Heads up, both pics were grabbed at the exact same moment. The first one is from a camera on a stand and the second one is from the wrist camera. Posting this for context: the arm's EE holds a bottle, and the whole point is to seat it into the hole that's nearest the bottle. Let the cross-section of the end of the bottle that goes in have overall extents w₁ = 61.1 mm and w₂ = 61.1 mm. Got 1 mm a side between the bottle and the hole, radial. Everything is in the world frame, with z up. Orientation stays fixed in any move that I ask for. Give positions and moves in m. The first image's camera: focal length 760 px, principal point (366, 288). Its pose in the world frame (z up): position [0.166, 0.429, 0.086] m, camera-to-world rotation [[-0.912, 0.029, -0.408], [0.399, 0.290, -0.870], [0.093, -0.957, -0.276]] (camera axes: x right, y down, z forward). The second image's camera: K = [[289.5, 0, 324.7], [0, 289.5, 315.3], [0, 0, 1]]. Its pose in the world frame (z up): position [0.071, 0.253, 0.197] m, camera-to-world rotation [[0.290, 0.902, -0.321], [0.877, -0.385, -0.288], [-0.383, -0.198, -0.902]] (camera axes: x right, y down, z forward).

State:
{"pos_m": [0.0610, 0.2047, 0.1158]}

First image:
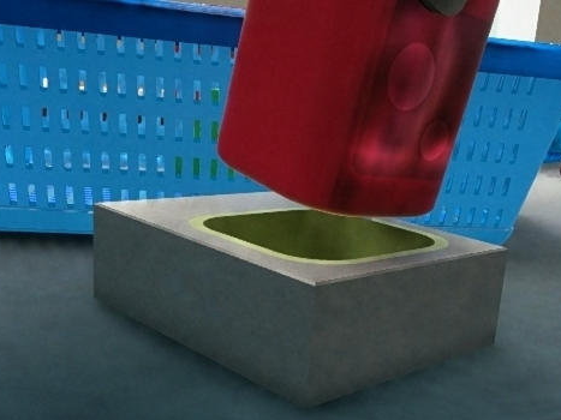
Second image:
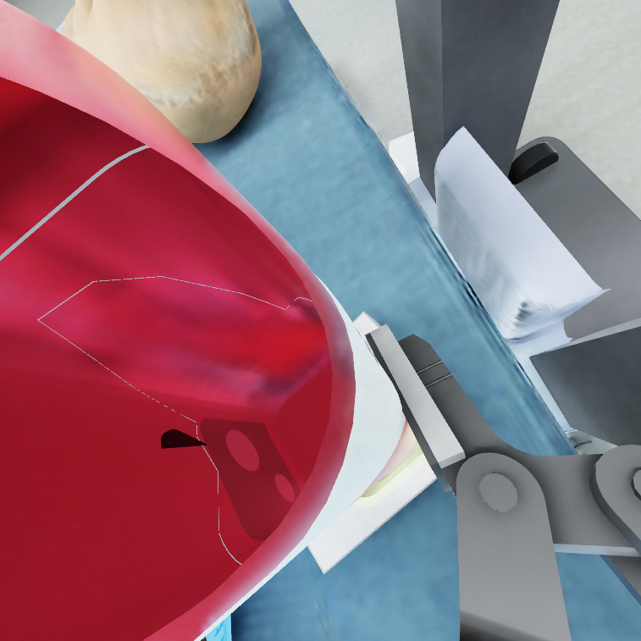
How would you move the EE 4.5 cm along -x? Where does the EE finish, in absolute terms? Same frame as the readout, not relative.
[0.0160, 0.2047, 0.1158]
